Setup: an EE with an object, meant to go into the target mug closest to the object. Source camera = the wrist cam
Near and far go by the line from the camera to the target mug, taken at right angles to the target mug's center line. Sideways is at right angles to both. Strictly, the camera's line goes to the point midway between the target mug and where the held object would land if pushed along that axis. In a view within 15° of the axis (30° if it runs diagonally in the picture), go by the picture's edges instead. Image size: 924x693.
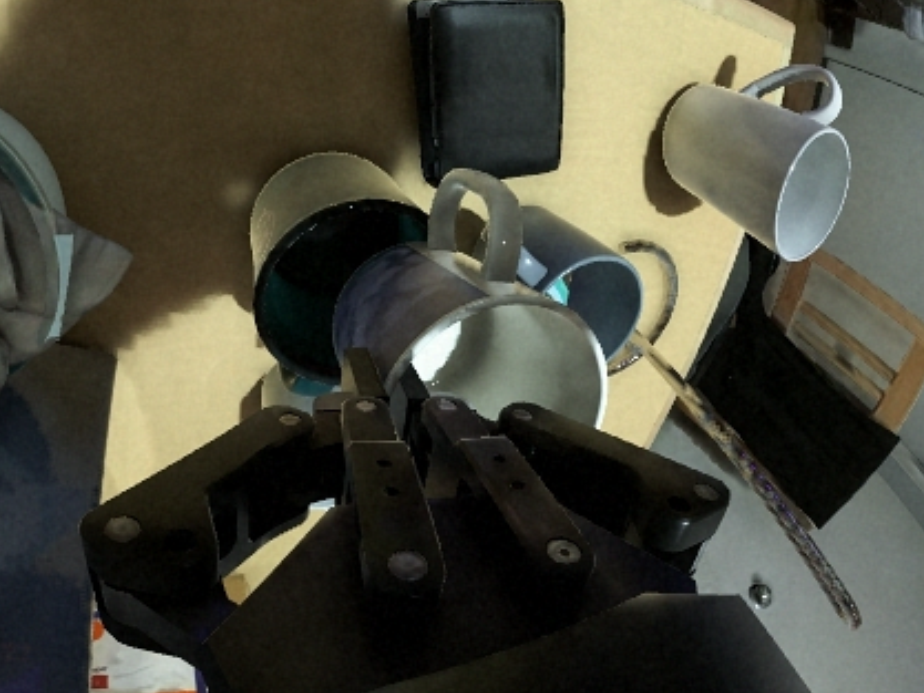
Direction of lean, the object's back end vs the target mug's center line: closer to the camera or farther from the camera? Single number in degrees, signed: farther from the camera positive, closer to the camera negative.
-15.3
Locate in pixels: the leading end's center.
(415, 325)
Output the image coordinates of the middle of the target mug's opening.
(364, 304)
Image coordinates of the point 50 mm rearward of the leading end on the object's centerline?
(453, 367)
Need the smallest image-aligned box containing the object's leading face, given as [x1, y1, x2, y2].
[332, 241, 492, 401]
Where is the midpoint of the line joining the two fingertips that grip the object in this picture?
(370, 375)
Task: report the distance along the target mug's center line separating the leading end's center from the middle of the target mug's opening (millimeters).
22.4 mm
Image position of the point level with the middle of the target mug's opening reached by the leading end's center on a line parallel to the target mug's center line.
(401, 299)
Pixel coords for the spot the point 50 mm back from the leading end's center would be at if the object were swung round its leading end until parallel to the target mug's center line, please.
(455, 398)
